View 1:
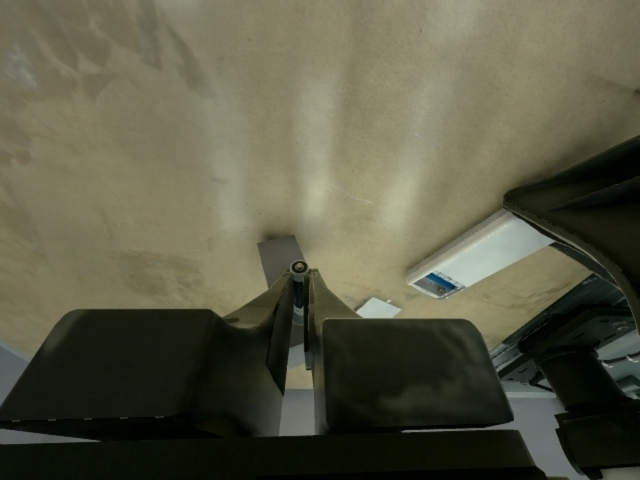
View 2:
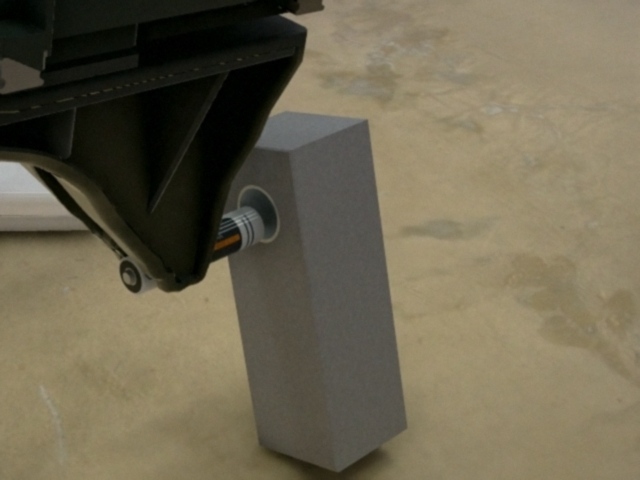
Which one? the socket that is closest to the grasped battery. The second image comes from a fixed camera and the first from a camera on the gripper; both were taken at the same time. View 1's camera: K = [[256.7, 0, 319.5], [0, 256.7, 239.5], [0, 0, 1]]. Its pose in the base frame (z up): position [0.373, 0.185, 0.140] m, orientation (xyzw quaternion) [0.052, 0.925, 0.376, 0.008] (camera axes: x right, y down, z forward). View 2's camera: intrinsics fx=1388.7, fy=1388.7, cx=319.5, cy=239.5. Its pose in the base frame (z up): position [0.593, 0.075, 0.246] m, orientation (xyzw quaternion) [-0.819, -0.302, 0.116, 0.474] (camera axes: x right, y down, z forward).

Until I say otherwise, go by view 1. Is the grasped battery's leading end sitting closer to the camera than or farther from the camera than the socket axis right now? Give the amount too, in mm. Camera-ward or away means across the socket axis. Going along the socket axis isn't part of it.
2.8 mm farther

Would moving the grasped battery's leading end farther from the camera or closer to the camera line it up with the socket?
Closer
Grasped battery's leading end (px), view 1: (302, 308)
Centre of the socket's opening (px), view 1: (301, 313)
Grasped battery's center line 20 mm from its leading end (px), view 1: (301, 291)
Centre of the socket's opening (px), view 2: (258, 214)
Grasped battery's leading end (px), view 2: (252, 223)
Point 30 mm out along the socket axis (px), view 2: (174, 250)
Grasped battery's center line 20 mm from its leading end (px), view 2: (197, 247)
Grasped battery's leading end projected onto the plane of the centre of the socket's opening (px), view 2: (256, 222)
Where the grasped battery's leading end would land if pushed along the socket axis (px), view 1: (302, 309)

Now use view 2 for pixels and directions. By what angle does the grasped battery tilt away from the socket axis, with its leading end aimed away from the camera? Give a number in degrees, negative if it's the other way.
-0.4

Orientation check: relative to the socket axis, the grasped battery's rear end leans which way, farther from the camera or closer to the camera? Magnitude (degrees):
0.4° farther
